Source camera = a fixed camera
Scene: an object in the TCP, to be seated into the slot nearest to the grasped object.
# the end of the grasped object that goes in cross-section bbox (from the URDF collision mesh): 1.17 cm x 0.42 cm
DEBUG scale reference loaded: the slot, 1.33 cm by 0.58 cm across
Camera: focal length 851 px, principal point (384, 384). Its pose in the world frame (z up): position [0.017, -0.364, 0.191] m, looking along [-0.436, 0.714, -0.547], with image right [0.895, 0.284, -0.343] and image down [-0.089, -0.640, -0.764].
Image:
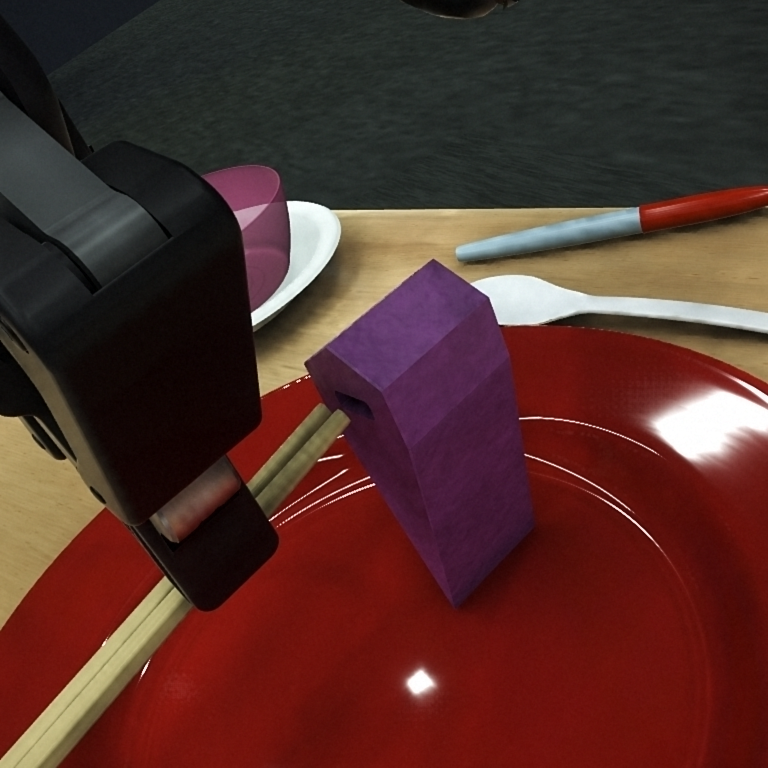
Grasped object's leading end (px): (335, 412)
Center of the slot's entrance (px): (354, 405)
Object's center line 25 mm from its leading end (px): (263, 494)
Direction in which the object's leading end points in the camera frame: [0.62, -0.72, 0.30]
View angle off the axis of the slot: 68°
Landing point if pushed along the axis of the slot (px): (347, 401)

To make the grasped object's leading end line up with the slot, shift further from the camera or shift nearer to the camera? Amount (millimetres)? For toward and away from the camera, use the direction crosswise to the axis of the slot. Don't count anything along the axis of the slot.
1.4 mm nearer

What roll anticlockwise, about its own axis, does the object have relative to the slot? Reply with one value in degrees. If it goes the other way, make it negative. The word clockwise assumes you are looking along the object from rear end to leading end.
+6

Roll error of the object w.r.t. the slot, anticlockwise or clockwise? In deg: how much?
6° anticlockwise

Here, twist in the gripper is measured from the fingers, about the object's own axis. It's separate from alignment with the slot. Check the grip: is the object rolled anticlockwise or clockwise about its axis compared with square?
Anticlockwise

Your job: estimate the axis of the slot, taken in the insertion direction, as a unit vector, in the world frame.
[0.49, 0.87, 0.00]

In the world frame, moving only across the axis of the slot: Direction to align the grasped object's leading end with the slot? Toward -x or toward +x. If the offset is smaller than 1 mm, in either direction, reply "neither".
+x

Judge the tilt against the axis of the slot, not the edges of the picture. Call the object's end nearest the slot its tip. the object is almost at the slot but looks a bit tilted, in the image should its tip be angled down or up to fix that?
its tip should be angled down.

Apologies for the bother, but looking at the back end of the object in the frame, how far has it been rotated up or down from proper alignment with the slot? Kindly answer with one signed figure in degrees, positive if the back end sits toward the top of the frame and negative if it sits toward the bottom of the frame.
-8°

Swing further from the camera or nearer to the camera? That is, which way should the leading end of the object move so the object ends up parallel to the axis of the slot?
Further

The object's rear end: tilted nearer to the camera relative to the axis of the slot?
No

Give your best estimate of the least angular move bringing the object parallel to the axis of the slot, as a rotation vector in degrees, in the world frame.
[-9, 5, 1]
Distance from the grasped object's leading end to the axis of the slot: 2.2 mm
